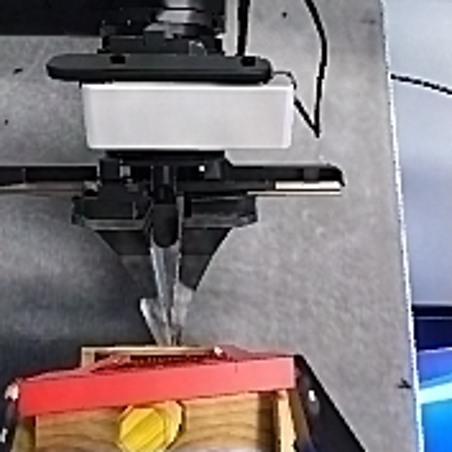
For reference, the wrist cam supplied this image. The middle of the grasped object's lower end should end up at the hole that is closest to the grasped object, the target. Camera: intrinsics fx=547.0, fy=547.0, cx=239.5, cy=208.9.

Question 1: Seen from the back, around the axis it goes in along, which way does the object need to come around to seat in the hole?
Clockwise
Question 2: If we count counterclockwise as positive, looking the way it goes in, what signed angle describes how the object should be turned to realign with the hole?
-4°
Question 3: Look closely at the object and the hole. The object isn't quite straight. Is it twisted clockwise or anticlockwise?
anticlockwise
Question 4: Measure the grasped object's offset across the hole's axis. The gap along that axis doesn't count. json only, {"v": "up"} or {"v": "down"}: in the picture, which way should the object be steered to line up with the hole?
{"v": "down"}
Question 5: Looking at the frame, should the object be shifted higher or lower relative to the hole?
Lower
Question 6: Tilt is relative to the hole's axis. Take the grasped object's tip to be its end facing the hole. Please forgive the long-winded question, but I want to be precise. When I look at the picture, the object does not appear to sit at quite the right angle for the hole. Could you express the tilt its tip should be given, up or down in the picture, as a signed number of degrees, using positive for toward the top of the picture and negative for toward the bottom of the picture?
-5°
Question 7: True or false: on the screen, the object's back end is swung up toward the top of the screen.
False
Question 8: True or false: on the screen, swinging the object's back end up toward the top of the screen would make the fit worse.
False
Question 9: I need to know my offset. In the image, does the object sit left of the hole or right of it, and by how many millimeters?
Right of it, 6.3 mm
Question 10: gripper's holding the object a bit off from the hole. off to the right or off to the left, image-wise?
to the right
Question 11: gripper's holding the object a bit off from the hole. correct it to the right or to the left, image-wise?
to the left
